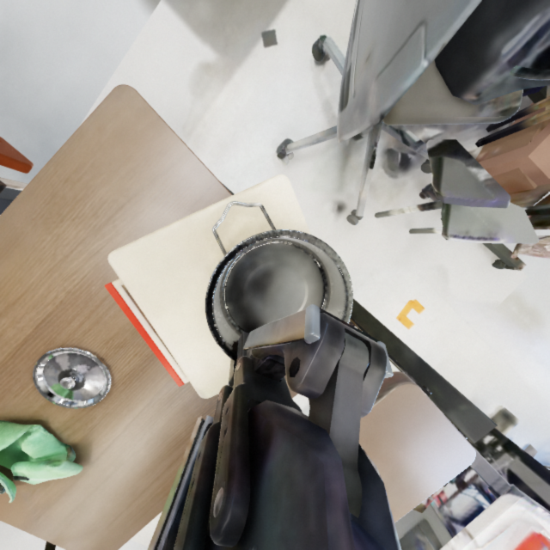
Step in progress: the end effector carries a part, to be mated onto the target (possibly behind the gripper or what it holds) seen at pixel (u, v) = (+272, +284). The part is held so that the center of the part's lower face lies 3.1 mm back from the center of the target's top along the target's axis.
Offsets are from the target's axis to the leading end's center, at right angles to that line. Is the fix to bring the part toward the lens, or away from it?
Toward the lens, 8 mm.
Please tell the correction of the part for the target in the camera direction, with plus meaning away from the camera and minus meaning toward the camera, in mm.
-8 mm
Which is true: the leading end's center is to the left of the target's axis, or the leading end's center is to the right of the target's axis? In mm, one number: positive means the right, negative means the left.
1
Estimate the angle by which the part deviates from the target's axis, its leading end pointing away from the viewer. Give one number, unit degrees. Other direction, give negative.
0
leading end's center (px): [276, 293]
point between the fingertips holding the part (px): [248, 346]
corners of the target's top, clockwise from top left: [173, 222], [286, 169], [352, 334], [261, 377]
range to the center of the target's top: 15.8 cm
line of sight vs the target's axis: 15 deg
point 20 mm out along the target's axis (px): [274, 291]
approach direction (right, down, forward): [-0.10, -0.20, 0.97]
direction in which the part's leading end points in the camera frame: [-0.15, -0.18, 0.97]
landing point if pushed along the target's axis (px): [275, 292]
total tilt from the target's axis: 3 deg
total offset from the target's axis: 8 mm
